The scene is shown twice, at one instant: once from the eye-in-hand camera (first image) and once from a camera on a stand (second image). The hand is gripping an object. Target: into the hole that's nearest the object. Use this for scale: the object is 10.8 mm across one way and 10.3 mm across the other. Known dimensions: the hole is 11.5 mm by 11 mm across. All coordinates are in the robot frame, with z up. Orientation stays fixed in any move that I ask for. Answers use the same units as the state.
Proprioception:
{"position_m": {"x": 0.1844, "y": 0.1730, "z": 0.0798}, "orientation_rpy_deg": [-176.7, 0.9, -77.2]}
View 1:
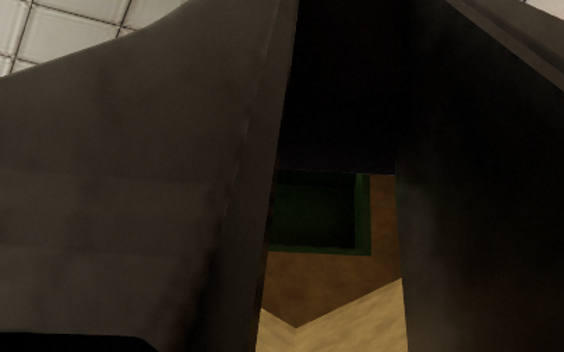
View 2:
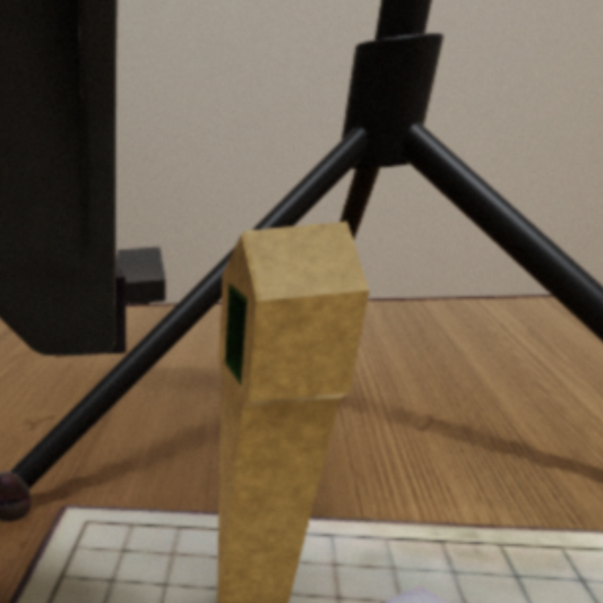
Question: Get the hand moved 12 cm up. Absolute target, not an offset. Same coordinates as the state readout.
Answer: {"x": 0.1844, "y": 0.1730, "z": 0.1998}
